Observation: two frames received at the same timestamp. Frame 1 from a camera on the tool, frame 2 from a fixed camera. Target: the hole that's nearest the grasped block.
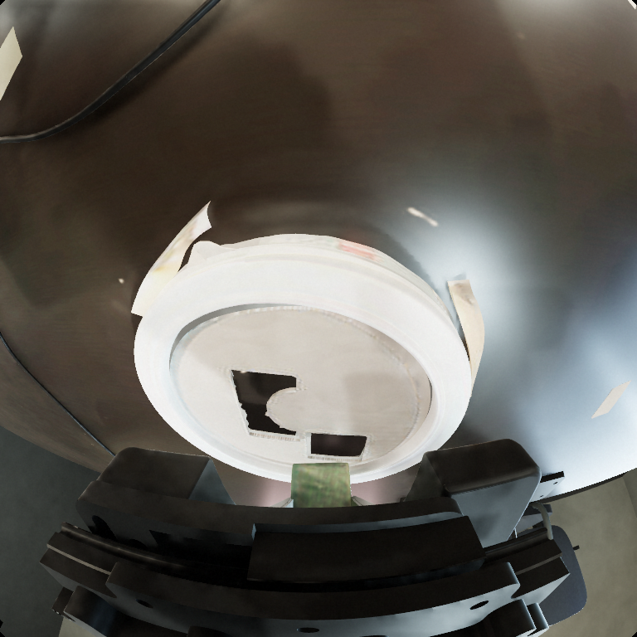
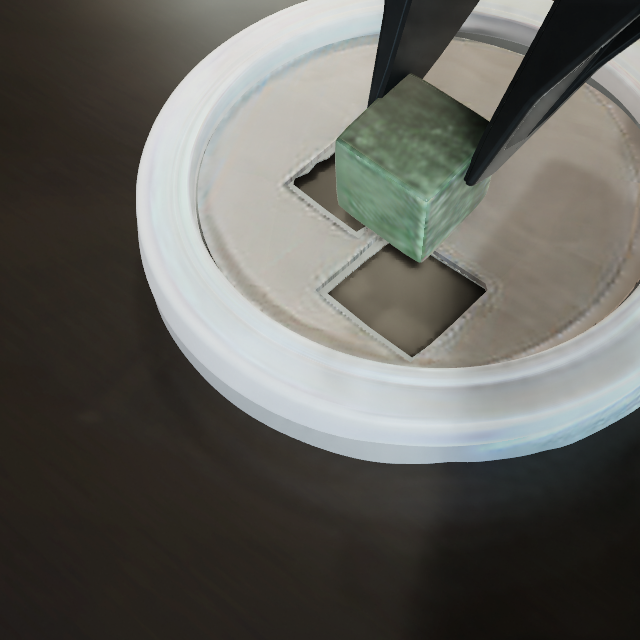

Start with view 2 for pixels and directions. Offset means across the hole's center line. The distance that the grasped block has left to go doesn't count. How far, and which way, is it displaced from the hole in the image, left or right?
1.8 mm right
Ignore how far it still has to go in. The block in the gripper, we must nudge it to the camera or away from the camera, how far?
To the camera, 13.7 mm.
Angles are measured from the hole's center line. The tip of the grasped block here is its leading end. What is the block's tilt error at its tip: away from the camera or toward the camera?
The tip is off by 8° away from the camera.
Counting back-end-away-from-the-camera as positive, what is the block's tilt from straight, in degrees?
-8 degrees
